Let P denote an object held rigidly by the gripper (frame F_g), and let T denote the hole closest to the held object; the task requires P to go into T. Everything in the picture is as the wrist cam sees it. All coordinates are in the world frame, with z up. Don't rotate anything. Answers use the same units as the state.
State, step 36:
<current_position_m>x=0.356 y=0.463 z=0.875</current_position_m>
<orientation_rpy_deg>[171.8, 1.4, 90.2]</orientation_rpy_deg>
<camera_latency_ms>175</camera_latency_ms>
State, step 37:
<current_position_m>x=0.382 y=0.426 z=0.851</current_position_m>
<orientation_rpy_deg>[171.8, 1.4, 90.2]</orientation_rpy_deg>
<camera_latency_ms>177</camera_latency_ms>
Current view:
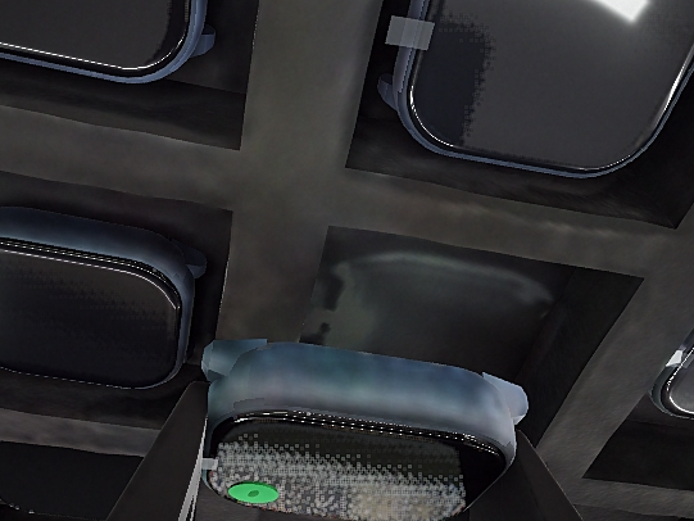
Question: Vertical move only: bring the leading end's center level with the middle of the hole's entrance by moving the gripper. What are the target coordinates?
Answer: x=0.382 y=0.426 z=0.831
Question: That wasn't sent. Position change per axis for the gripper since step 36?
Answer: x=0.026 y=-0.037 z=-0.024
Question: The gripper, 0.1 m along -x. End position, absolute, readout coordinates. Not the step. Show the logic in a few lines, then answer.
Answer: Now at x=0.382 y=0.426 z=0.851
Move by x=-0.100 y=0.000 z=0.000
x: 0.382 - 0.100 = 0.282
y: 0.426 + 0.000 = 0.426
z: 0.851 + 0.000 = 0.851
So: x=0.282 y=0.426 z=0.851
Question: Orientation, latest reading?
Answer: [171.8, 1.4, 90.2]
